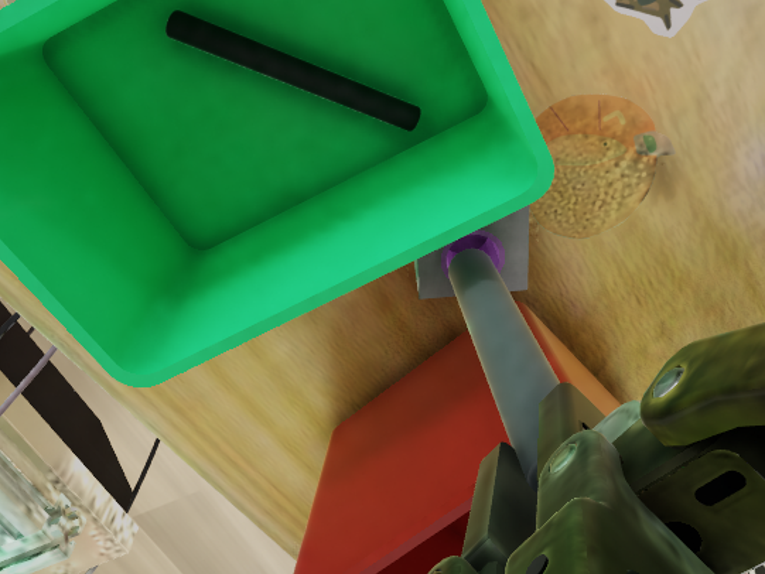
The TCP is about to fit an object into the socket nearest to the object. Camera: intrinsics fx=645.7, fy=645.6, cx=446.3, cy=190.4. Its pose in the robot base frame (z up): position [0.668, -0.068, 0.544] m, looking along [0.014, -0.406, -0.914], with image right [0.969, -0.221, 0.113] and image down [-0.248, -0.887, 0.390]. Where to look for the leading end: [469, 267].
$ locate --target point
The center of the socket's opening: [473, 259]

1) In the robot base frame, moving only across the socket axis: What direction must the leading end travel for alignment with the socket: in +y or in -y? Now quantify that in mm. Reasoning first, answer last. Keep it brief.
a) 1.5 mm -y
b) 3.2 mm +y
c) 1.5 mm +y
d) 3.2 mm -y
Move right ≈ 2.0 mm, along [1.00, 0.05, 0.00]
Move away from the camera ≈ 1.6 mm, along [0.05, -1.00, 0.00]
y: 2.0 × 0.05 + 1.6 × -1.0 = -1.5 mm
=> a
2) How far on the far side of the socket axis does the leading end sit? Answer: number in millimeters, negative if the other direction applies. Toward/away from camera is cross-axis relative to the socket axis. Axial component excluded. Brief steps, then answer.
Leading end at [469, 267], socket at [473, 259]
Gap along the axis ≈ 7.9 mm
Pushed straight in, it lands at [466, 256]
Its miss has a component of 3.8 px towards the camera
Scale that way ≈ 2.41 px/mm
Offset = 3.8 / 2.41 = 1.6 mm
=> -1.6
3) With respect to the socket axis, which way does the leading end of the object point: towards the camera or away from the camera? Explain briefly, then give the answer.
Leading end at [469, 267]
50 mm back along its center line: [502, 339]
If it were straight, that would be at [496, 357]
The difference has a component of 15.0 px towards the camera
At about 2.92 px/mm, that's 15.0 / 2.92 = 5.1 mm
Its back end leans asin(5.1 / 50) = 6° that way, so its leading end points away from the camera
=> Away
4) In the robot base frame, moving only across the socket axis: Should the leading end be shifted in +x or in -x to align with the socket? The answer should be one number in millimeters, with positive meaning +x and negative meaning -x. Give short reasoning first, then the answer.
Move right ≈ 2.0 mm, along [1.00, 0.05, 0.00]
Move away from the camera ≈ 1.6 mm, along [0.05, -1.00, 0.00]
x: 2.0 × 1.0 + 1.6 × 0.05 = 2.1 mm
=> 2.1
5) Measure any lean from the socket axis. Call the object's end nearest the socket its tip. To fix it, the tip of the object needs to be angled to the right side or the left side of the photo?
It needs to be angled to the right side.
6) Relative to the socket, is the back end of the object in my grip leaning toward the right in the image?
Yes
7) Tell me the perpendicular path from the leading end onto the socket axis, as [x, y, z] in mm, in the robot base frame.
[2.1, -1.5, 0.0]
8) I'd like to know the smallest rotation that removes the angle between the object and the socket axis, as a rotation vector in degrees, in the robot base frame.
[6, -3, 0]
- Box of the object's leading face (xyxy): [447, 247, 491, 288]
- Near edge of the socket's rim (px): [466, 235]
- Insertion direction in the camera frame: [-0.11, -0.39, 0.91]
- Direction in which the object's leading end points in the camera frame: [-0.15, -0.28, 0.95]
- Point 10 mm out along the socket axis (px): [477, 273]
